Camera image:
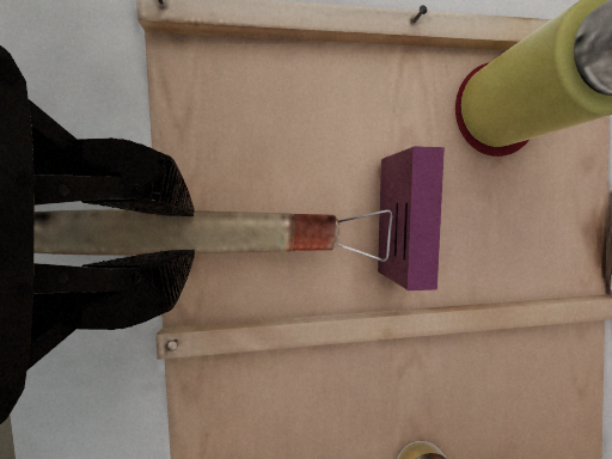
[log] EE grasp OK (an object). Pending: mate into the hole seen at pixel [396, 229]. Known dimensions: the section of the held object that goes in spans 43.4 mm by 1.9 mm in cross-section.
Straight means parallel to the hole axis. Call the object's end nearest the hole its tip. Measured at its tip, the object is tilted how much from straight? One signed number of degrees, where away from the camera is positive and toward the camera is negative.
+12°

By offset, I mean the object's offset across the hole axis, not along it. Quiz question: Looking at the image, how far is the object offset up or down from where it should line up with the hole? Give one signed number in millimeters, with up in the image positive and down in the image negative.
-5.3 mm
